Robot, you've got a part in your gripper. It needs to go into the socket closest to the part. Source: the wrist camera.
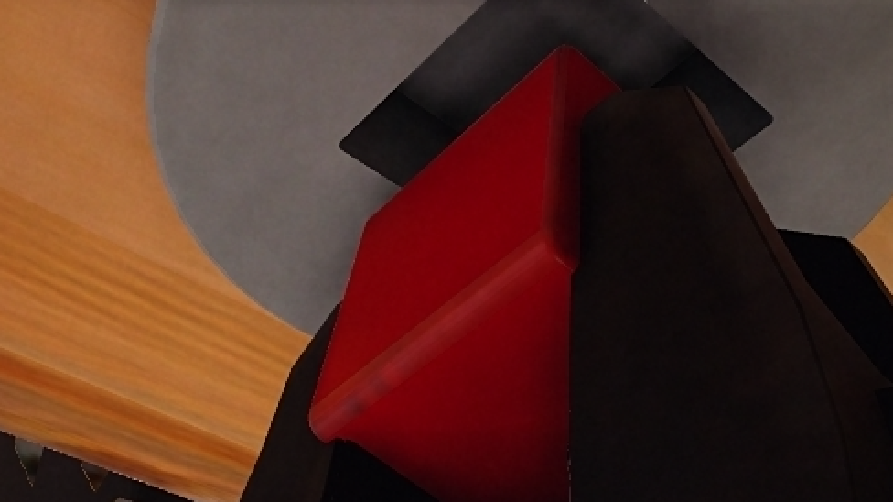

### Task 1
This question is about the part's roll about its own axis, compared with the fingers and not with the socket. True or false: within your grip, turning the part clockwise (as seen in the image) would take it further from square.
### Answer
False
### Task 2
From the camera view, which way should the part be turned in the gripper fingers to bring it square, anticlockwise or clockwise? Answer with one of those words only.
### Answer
clockwise
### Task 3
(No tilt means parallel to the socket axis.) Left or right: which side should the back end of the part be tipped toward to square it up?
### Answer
Right
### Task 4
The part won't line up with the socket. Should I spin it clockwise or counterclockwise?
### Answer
Spin it 2° clockwise.
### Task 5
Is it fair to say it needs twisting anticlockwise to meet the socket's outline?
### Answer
No
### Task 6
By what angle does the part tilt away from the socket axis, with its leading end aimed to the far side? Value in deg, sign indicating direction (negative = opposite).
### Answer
+9
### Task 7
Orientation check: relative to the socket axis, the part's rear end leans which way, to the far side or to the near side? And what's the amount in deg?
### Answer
near side, 9 degrees
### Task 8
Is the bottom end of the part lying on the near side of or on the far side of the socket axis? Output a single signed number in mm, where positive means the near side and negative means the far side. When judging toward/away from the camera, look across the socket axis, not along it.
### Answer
-5.3
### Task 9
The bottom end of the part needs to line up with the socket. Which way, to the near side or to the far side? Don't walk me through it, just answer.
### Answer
near side
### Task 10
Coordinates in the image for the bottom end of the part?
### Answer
(569, 223)
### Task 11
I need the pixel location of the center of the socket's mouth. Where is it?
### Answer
(558, 132)
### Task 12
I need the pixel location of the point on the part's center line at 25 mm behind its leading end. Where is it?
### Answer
(560, 410)
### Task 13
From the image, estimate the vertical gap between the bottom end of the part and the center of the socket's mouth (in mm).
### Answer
7.5 mm
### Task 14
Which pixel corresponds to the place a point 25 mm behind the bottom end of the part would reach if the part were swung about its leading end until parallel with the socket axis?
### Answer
(621, 431)
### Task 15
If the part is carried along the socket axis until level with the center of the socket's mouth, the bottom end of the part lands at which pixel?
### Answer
(557, 173)
